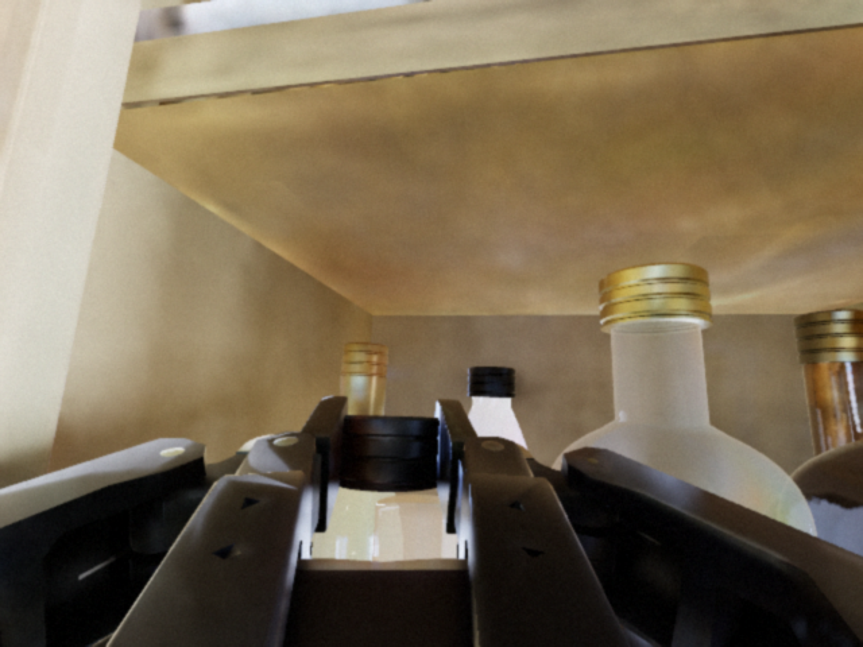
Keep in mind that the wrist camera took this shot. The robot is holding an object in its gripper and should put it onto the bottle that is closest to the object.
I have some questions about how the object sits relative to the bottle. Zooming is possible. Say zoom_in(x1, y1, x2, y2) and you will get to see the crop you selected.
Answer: zoom_in(260, 320, 500, 560)
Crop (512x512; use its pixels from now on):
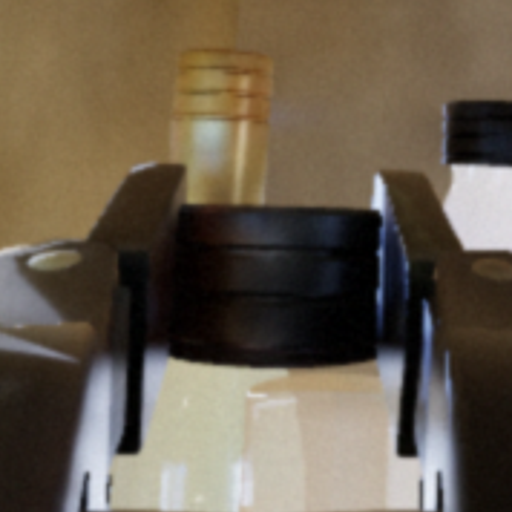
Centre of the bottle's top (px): (340, 396)
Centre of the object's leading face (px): (273, 351)
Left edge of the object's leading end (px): (162, 349)
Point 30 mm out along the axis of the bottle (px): (348, 168)
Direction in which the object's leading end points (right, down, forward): [-0.03, 0.97, -0.24]
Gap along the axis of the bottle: 5.4 mm
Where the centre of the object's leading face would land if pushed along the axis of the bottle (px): (271, 394)
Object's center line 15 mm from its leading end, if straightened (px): (279, 236)

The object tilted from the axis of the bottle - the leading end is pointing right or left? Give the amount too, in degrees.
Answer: Right, 0.4 deg

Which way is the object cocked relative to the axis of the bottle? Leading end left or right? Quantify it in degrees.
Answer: Right, 0.4 deg

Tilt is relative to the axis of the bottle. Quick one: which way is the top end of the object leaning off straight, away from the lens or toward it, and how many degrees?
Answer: Away from the lens, 3.6°
